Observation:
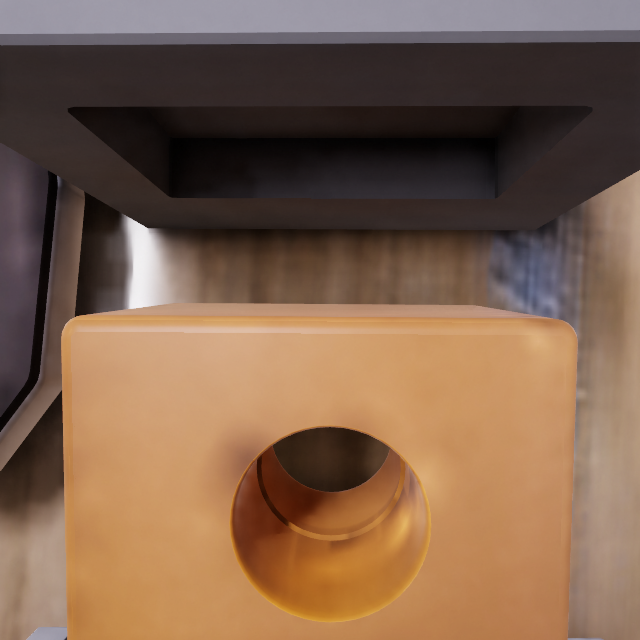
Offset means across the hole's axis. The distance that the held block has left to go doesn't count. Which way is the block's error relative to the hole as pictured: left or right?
Left

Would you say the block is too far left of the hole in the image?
Yes

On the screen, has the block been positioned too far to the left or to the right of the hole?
It has been positioned too far to the left.

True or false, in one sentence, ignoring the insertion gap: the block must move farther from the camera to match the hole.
True, it must move farther from the camera.

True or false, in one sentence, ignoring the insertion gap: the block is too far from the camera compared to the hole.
False, it is not too far from the camera.

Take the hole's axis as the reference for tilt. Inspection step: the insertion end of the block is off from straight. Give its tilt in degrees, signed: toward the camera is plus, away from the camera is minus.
6°

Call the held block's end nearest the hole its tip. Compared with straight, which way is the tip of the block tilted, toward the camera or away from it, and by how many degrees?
Toward the camera, 6°

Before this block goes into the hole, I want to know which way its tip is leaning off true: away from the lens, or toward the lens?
Toward the lens
